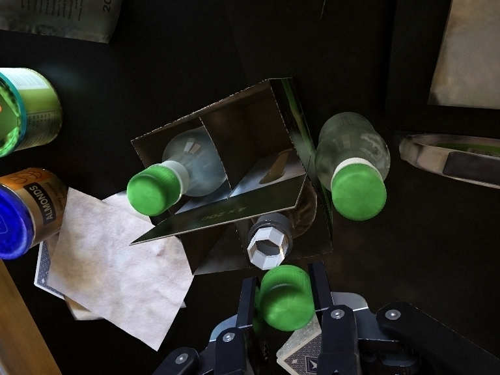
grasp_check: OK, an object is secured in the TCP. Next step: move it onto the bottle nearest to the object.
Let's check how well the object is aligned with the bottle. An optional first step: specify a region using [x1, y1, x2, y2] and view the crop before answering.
[210, 220, 340, 350]
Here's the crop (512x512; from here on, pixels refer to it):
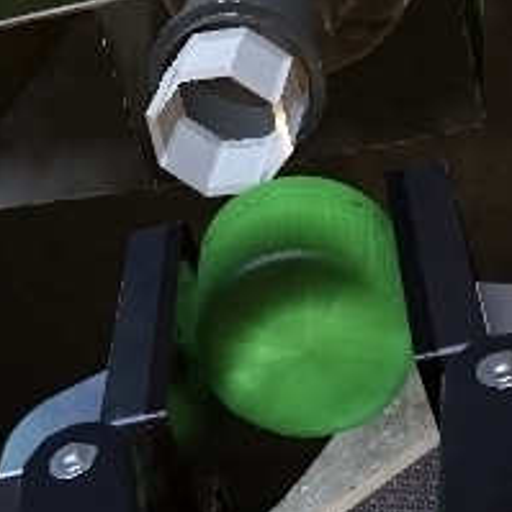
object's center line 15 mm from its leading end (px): [305, 340]
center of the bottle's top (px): [218, 132]
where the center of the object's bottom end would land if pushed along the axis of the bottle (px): [318, 193]
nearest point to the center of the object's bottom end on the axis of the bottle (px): [193, 199]
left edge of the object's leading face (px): [202, 241]

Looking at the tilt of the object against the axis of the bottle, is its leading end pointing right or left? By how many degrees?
left, 7.5 deg

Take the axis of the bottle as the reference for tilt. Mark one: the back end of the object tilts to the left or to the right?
right
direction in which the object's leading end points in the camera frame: [0.08, -0.29, 0.95]

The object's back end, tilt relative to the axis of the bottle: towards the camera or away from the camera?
towards

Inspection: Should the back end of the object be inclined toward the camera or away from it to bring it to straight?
The back end should be inclined 3.2° away from the camera.

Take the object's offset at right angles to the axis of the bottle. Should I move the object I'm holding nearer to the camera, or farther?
I should move it nearer.

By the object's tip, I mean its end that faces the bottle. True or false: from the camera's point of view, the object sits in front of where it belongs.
False
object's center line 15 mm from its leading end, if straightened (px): [286, 341]
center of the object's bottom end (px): [302, 266]
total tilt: 8.1 deg
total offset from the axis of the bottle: 15.9 mm
